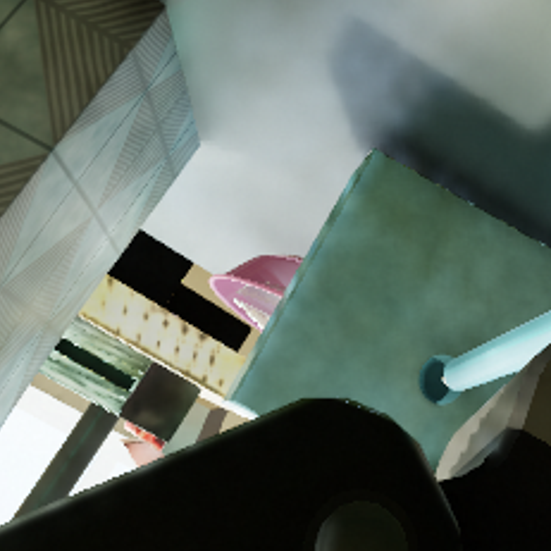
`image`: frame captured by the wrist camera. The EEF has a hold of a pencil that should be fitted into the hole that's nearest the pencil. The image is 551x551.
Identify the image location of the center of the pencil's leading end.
(445, 380)
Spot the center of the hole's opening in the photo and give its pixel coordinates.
(442, 379)
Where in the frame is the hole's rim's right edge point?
(465, 379)
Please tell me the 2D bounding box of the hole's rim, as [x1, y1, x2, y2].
[418, 354, 464, 404]
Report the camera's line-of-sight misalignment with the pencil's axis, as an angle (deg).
13.0°
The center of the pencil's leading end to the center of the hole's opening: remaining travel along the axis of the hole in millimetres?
Can't tell exactly when looking along the axis: about 0 to 10 mm. A side view would settle it.
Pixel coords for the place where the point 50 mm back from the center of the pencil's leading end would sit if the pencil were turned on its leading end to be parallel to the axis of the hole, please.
(513, 371)
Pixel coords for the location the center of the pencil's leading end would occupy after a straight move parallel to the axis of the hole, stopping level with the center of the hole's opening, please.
(444, 380)
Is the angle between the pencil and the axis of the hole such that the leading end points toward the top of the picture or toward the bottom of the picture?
Down
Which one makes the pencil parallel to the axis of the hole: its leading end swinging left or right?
Left
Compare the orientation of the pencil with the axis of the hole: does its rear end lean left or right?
Left
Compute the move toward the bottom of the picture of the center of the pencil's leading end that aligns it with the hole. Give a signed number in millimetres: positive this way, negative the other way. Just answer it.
-0.2
